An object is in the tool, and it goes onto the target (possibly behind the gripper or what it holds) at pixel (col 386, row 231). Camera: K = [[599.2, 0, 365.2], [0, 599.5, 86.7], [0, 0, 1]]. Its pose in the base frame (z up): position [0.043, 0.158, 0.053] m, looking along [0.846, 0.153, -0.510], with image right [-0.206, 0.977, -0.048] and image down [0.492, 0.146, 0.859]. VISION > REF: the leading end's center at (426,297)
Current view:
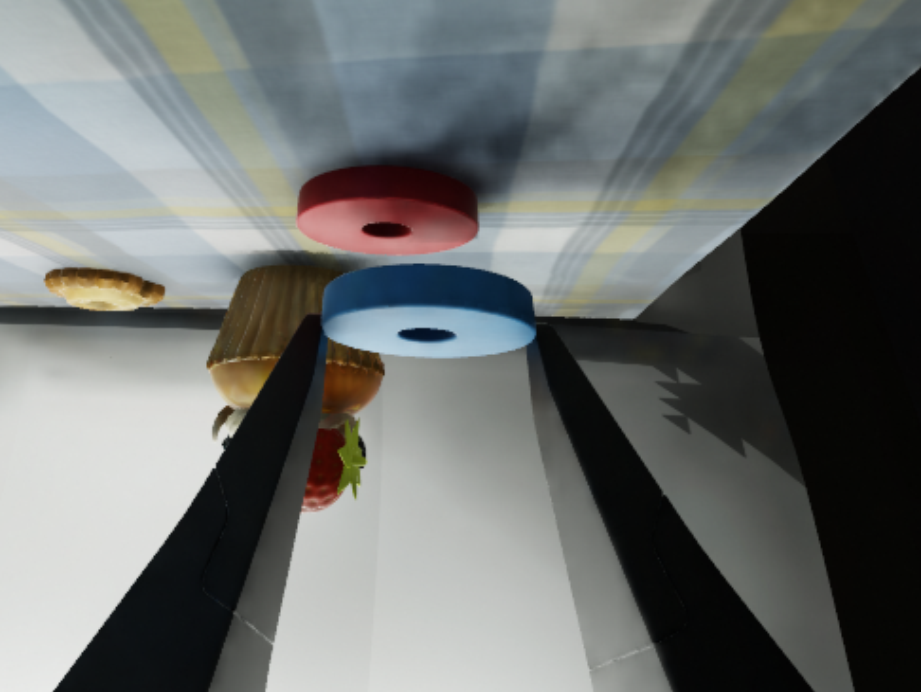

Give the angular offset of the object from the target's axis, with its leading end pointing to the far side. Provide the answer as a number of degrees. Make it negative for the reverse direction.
4

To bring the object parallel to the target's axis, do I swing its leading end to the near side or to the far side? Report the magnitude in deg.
near side, 4 deg

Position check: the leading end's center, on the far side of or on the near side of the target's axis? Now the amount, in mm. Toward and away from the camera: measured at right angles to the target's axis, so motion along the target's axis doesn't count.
near side, 8.4 mm

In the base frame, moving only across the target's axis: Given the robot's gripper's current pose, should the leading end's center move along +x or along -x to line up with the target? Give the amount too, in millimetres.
+x, 10.5 mm

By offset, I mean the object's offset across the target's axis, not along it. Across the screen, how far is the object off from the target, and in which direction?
9.2 mm to the right

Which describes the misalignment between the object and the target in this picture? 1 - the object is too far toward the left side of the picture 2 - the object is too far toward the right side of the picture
2

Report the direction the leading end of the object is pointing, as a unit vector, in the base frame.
[0.07, 0.02, -1.00]

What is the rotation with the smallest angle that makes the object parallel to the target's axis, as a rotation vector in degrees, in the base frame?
[-1, 4, 0]
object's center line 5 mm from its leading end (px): (426,321)
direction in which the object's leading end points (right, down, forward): [0.05, -0.82, 0.57]
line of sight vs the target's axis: 73 deg
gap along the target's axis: 16.7 mm
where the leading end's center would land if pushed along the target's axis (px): (426,221)
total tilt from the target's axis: 4 deg
